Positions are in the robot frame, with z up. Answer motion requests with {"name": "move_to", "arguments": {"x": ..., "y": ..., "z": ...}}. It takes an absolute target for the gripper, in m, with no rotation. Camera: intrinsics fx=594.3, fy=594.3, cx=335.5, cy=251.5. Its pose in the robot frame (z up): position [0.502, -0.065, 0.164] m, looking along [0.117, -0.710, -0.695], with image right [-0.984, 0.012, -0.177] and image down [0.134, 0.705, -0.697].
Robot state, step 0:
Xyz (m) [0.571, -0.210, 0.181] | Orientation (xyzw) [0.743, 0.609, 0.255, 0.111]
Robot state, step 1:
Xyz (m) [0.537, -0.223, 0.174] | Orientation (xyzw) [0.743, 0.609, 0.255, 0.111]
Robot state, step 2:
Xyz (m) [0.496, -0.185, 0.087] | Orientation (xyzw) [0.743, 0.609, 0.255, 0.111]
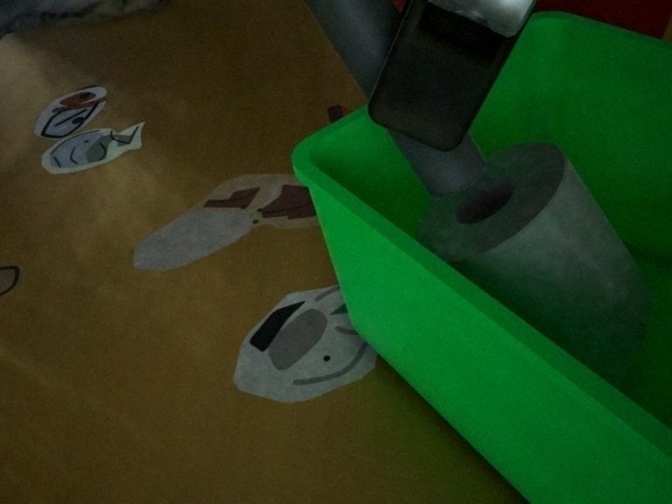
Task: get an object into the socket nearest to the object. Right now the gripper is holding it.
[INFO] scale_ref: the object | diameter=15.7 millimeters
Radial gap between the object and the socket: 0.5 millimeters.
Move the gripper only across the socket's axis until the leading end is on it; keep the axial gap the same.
{"name": "move_to", "arguments": {"x": 0.494, "y": -0.186, "z": 0.088}}
